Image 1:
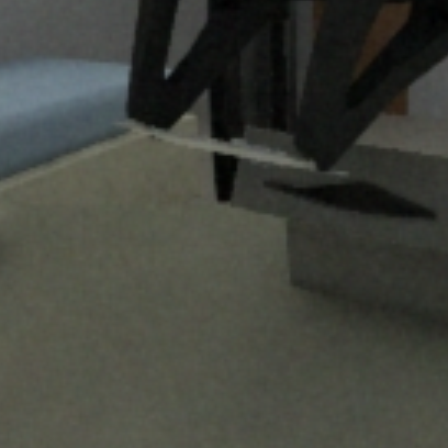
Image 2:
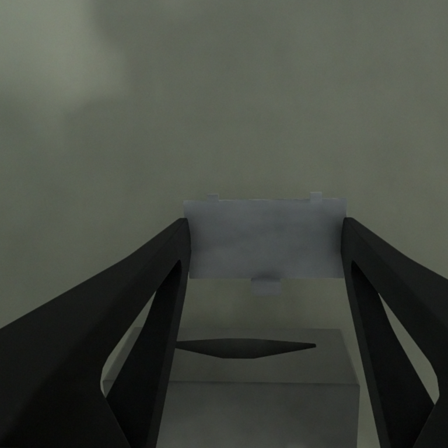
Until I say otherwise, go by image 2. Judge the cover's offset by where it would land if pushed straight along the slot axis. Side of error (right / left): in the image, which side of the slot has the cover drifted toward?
Right

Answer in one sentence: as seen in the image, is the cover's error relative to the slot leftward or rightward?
Its error is rightward.

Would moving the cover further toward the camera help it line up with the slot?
No
